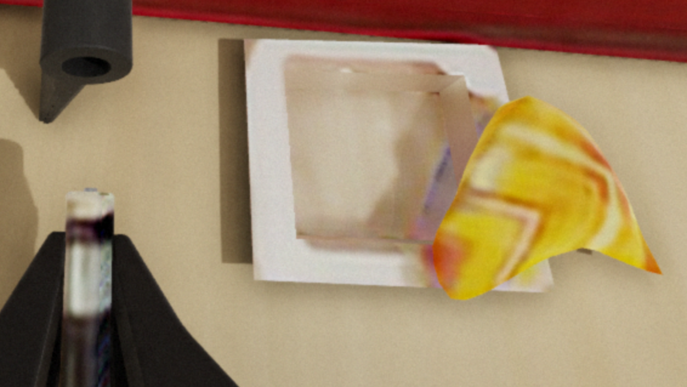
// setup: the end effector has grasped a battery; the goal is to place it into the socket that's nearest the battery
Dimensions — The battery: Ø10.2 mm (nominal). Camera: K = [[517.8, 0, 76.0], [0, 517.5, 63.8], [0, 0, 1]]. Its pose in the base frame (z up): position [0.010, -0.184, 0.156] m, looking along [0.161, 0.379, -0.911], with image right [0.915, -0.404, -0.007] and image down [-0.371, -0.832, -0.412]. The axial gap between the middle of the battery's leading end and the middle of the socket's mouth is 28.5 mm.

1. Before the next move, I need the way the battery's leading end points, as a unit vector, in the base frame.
[0.44, 0.89, 0.13]

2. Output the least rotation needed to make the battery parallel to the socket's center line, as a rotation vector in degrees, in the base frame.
[-7, 3, 1]

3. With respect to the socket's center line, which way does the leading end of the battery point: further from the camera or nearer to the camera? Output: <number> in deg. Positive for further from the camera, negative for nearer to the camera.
-8

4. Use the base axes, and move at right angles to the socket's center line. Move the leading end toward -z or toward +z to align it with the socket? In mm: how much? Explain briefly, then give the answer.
Move to the right ≈ -1.5 mm, along [0.90, -0.43, 0.01]
Move further from the camera ≈ 0.3 mm, along [0.01, 0.00, -1.00]
z: -1.5 × 0.01 + 0.3 × -1.0 = -0.3 mm
So: -z, 0.3 mm

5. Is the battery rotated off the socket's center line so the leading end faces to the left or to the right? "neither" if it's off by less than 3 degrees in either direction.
neither

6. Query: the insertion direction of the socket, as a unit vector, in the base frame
[0.43, 0.90, 0.00]

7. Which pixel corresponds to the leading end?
(90, 188)

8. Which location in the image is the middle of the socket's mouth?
(86, 67)

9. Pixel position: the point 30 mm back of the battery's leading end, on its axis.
(85, 343)

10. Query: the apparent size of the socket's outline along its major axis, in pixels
50 px

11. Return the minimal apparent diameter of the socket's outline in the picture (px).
20 px

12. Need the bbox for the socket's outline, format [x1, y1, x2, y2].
[61, 56, 111, 77]

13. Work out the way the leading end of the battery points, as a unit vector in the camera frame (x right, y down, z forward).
[0.04, -0.96, 0.29]

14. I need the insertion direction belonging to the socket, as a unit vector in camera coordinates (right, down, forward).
[0.03, -0.91, 0.41]

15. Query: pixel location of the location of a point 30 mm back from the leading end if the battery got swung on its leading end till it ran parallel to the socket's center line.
(88, 347)

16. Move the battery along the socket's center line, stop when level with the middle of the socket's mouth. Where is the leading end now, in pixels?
(92, 66)

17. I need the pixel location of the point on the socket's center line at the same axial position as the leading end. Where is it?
(83, 188)
